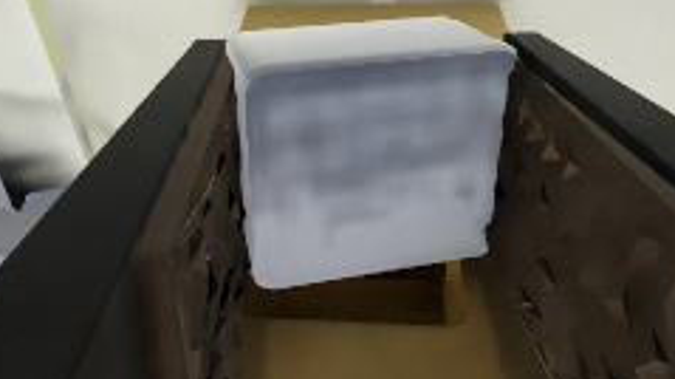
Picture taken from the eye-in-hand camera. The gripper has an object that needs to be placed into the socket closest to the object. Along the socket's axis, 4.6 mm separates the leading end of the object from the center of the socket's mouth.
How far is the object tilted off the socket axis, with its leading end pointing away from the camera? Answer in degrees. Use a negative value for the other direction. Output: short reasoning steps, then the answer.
If it were straight, the object would be seen about 41° from end-on
It's seen about 57° from end-on
Its tail end leans 57 - 41 = 16° further from the camera, so its leading end points nearer to the camera
=> -16
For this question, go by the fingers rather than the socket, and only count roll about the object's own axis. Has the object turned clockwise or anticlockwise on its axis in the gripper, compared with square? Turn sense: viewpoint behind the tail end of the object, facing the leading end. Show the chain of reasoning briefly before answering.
Across its leading end, its midline runs from [246, 256] to [466, 222]
Square in the fingers, that would run from [245, 240] to [476, 237]
So it's rolled about 14° anticlockwise
=> anticlockwise
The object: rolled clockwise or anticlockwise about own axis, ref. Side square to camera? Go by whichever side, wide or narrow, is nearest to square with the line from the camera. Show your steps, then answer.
Across its leading end, its midline runs from [246, 256] to [466, 222]
Square to the camera, that would run from [246, 234] to [478, 243]
So it's rolled about 19° anticlockwise
=> anticlockwise
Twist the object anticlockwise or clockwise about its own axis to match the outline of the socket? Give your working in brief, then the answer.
Across its leading end, its midline runs from [246, 256] to [466, 222]
Matched to the socket, that would run from [246, 235] to [478, 242]
So it's rolled about 19° anticlockwise
=> clockwise
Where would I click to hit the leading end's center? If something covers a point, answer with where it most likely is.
[360, 238]
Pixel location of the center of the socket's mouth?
[335, 260]
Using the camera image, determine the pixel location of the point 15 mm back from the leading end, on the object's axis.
[362, 136]
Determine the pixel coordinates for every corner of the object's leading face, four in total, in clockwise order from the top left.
[237, 222], [439, 193], [498, 257], [257, 298]
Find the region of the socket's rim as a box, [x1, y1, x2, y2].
[201, 205, 470, 327]
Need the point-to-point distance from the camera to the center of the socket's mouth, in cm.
8.6 cm
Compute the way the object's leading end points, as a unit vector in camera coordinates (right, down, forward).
[0.03, 0.92, 0.40]
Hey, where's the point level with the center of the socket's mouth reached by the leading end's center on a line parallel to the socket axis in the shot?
[359, 260]
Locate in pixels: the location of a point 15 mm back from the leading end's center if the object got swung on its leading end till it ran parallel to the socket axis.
[362, 154]
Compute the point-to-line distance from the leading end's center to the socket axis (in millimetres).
3.3 mm
